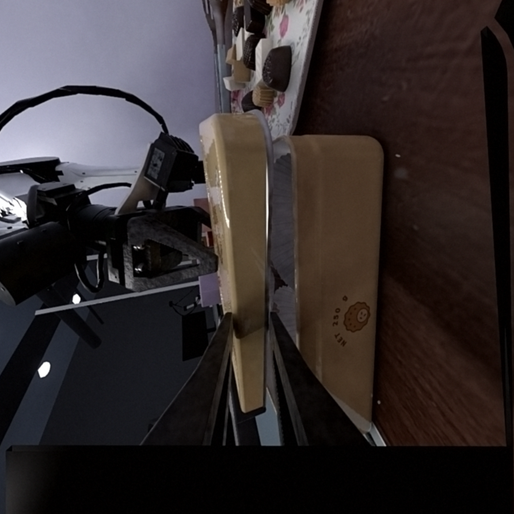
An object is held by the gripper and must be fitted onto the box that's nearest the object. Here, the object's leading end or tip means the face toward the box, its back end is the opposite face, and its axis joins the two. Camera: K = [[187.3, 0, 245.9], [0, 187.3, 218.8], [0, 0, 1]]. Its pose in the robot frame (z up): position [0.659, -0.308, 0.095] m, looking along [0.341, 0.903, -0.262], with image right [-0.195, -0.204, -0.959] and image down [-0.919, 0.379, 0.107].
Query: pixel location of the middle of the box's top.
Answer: (258, 280)
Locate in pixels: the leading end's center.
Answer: (240, 258)
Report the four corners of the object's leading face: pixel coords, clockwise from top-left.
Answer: (218, 120), (277, 103), (266, 415), (233, 291)
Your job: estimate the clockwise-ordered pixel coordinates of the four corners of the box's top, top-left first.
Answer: (233, 165), (292, 124), (302, 482), (246, 335)
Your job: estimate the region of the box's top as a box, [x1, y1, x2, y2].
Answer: [233, 124, 302, 482]
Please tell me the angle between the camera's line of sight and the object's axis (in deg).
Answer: 81°
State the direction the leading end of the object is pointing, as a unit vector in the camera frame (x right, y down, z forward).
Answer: [0.97, -0.14, 0.22]
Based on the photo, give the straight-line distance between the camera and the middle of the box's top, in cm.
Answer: 15.3 cm
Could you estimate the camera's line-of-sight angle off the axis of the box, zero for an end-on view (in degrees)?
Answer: 74°
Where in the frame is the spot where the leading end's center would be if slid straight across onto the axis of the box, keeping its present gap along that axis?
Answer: (244, 283)
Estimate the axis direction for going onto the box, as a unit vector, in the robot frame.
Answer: [0.00, 0.00, -1.00]
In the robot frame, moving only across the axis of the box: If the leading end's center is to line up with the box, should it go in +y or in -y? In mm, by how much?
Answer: Can't tell exactly from this view: somewhere between 1.0 mm -y and 12.0 mm +y. I'd look again from closer, or from another side.
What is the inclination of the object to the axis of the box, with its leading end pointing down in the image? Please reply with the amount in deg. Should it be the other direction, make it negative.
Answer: -1
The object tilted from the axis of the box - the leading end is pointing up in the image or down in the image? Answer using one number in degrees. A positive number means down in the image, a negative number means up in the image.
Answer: -1
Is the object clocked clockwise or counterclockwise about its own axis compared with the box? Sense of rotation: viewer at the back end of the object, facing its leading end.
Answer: Clockwise
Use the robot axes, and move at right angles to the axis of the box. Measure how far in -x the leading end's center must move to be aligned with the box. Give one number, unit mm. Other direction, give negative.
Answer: 18.1
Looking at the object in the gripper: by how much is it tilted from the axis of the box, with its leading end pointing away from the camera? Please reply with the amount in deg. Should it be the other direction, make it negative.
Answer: -3
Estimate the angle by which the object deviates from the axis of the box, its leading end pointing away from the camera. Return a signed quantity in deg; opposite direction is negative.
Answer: -3
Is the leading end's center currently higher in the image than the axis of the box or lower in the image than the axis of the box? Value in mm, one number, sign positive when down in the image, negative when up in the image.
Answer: -18.3
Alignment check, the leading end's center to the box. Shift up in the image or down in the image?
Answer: Down
